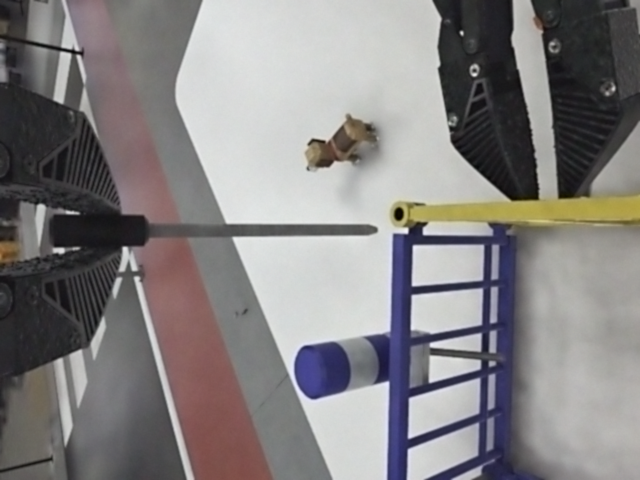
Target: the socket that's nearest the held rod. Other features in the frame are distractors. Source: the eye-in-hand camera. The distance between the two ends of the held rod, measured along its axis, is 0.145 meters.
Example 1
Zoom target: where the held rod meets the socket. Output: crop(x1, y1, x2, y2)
crop(290, 190, 410, 310)
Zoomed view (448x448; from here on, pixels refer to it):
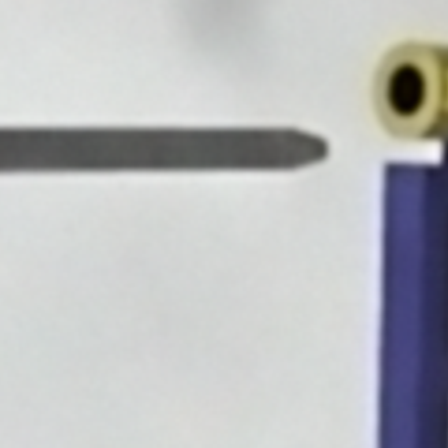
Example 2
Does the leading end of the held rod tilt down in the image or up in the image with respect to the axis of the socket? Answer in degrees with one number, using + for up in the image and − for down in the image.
+1
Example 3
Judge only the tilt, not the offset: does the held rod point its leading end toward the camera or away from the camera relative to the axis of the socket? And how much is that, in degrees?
toward, 11 degrees
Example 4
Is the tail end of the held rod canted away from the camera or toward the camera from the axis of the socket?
away
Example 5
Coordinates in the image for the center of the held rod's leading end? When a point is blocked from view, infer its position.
(322, 149)
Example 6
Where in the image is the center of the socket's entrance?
(406, 90)
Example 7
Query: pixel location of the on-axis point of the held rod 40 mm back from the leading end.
(53, 149)
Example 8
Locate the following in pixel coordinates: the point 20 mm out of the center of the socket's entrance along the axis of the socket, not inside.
(302, 85)
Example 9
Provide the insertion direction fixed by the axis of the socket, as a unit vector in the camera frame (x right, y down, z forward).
[0.79, 0.00, 0.61]
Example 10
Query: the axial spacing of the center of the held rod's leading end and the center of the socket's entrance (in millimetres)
15.9 mm
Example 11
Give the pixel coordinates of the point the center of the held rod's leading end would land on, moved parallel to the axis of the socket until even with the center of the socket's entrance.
(404, 150)
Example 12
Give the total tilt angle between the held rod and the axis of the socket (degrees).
11 degrees
